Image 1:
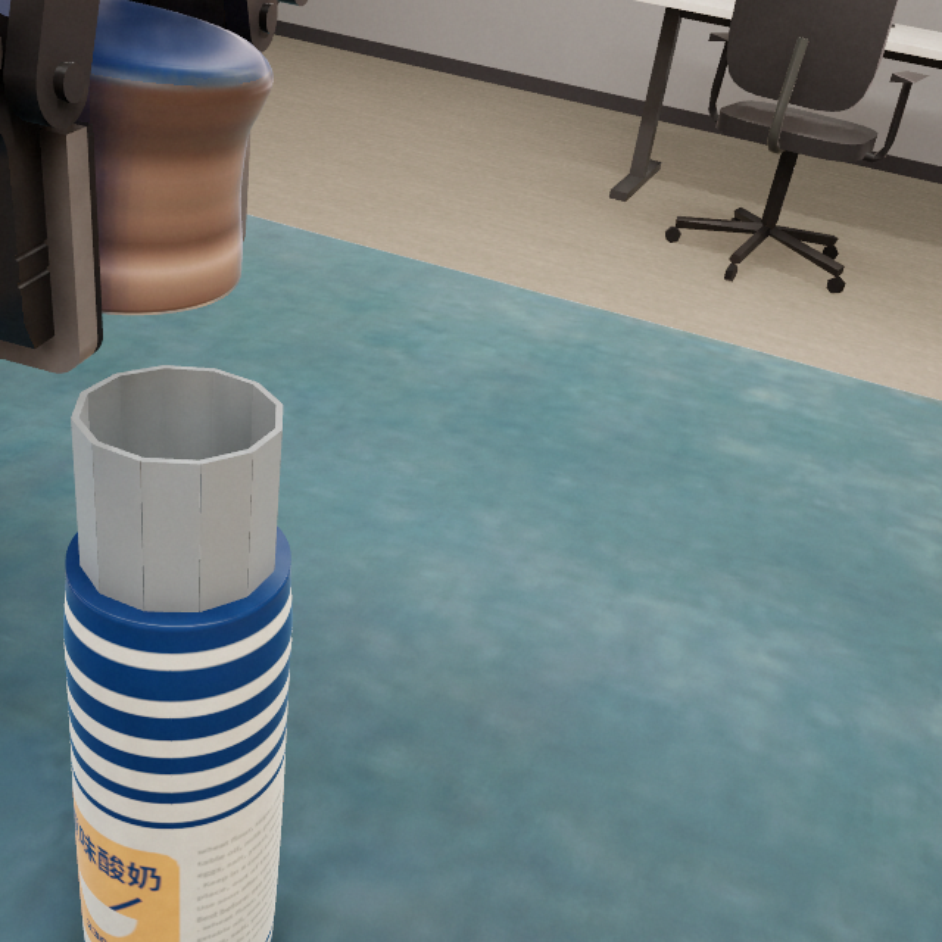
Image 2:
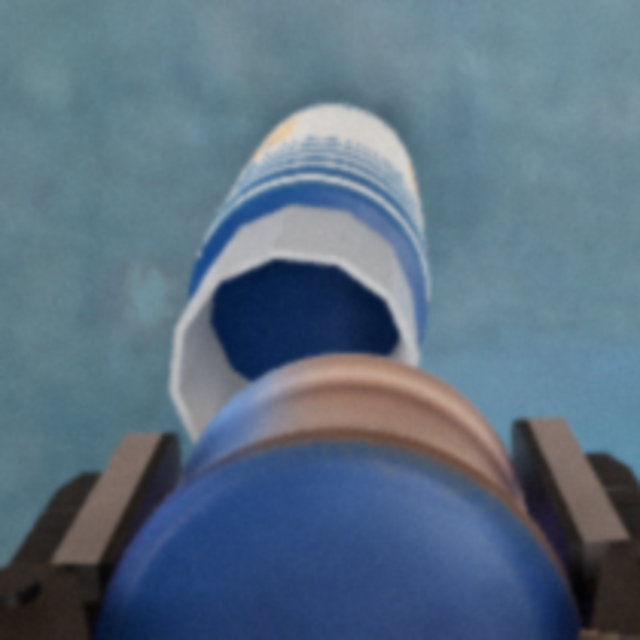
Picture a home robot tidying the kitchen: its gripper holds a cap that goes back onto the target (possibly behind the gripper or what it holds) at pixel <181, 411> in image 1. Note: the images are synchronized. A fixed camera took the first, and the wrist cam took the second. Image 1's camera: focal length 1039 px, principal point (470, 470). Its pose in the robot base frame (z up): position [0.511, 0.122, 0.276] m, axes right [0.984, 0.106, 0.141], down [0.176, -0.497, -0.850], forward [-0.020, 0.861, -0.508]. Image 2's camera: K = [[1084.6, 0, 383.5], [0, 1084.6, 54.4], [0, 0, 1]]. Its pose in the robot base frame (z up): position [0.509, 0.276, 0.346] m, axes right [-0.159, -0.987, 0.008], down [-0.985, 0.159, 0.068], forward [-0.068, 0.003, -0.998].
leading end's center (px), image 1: (104, 254)
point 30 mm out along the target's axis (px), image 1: (181, 266)
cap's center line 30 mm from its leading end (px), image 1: (112, 79)
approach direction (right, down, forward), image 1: [-0.14, 0.85, 0.51]
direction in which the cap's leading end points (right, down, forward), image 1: [-0.22, 0.83, 0.52]
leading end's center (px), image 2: (349, 532)
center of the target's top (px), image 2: (294, 372)
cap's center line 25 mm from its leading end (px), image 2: (342, 629)
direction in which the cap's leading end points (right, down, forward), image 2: [0.00, 0.02, 1.00]
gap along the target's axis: 33 mm
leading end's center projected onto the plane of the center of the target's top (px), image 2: (354, 428)
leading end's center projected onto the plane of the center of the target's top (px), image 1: (111, 420)
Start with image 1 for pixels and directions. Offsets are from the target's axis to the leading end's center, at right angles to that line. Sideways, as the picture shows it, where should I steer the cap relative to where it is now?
Further right
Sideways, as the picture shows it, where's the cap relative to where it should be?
Too far left
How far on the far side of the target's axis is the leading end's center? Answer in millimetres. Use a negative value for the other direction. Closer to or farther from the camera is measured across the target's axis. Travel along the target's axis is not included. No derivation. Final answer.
-3
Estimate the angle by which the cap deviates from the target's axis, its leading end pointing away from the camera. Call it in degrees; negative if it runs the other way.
2.3
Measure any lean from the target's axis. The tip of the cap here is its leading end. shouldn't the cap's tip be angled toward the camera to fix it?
yes
